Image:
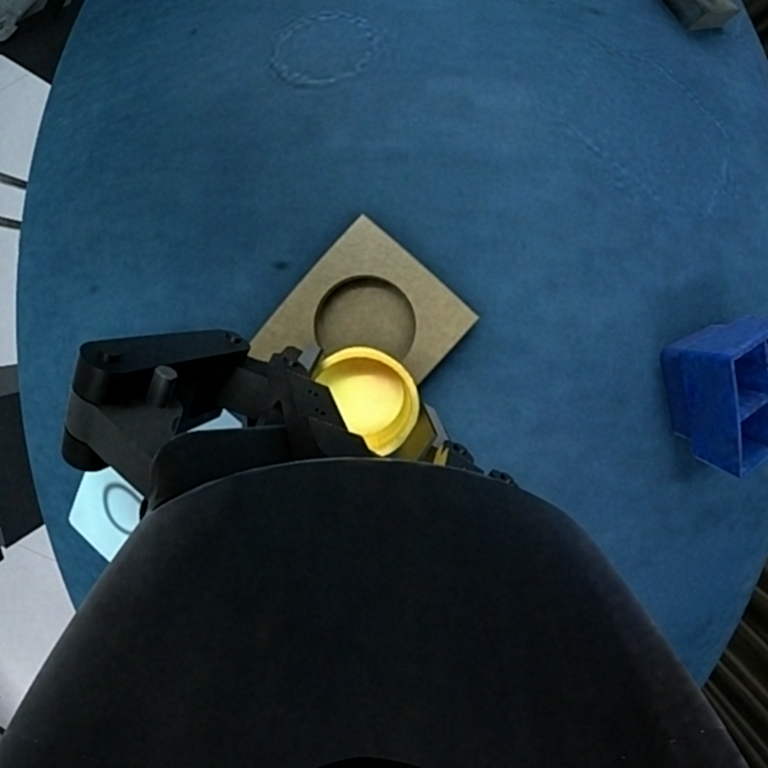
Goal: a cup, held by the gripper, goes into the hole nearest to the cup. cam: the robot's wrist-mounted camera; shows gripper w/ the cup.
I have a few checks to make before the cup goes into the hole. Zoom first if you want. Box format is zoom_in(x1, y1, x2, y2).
zoom_in(200, 140, 570, 510)
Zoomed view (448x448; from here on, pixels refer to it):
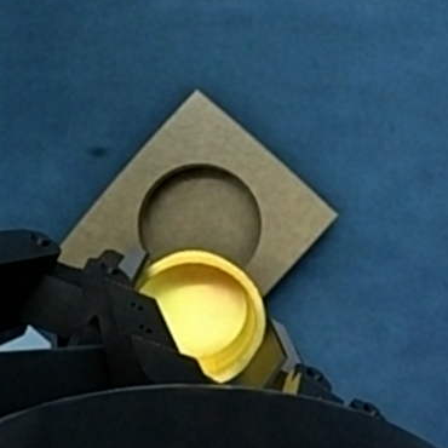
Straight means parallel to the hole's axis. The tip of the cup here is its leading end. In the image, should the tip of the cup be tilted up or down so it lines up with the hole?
down
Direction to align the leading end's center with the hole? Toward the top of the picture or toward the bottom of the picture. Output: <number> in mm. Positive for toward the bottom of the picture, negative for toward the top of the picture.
-29
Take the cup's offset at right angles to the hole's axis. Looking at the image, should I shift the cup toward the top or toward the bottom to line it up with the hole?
Shift it toward the top of the image.
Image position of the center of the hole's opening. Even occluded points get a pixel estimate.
(198, 225)
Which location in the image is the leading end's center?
(193, 306)
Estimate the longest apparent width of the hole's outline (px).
124 px
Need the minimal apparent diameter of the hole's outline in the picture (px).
123 px
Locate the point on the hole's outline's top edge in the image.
(198, 163)
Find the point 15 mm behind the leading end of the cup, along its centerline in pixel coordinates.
(193, 321)
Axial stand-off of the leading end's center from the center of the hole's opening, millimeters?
Hard to tell when looking along the axis: roughly 0 to 18 mm. A side view would settle it.
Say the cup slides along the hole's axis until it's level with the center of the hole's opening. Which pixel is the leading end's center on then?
(195, 302)
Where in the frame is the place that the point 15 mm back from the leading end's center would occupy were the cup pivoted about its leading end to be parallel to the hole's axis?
(190, 313)
